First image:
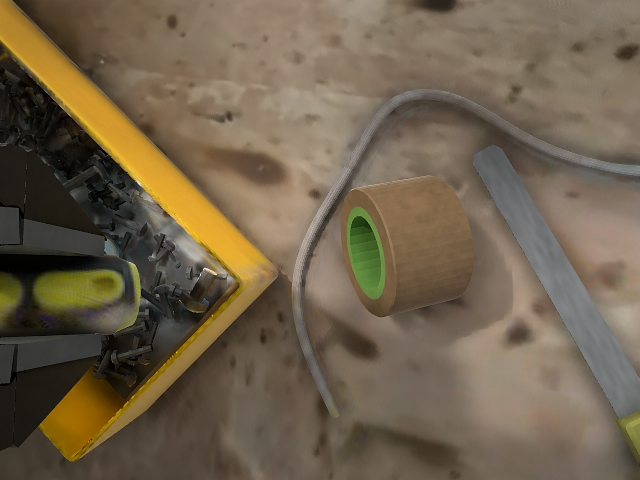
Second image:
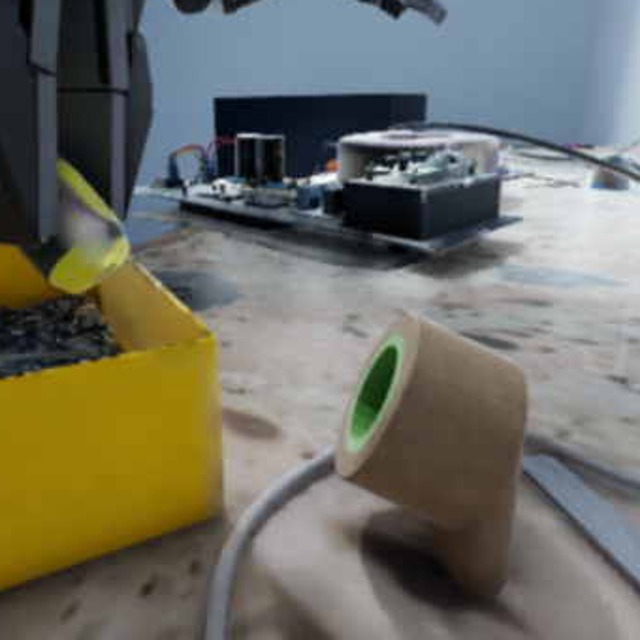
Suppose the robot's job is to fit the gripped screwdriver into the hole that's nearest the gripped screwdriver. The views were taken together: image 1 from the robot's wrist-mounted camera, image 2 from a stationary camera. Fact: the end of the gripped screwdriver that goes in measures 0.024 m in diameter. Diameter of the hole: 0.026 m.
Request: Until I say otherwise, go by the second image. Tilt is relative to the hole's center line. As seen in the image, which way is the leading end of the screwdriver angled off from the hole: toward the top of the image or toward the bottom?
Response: bottom

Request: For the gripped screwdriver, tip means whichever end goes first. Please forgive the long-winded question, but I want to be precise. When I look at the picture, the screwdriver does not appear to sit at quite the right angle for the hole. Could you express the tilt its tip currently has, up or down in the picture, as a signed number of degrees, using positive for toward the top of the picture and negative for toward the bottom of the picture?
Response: -23°

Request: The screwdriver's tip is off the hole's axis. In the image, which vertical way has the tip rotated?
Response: Down

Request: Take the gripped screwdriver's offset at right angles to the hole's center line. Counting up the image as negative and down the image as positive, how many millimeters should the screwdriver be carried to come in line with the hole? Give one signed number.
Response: -1.9 mm

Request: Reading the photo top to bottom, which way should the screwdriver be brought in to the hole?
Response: Toward the top

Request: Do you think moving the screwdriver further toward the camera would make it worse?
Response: No

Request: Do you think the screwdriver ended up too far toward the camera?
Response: No

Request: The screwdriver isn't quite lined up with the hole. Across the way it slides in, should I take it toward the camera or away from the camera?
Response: toward

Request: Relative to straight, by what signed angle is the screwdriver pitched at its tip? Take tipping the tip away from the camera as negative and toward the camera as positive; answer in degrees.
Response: +2°

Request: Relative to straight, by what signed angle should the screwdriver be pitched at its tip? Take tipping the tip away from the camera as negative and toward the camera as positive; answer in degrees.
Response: -2°
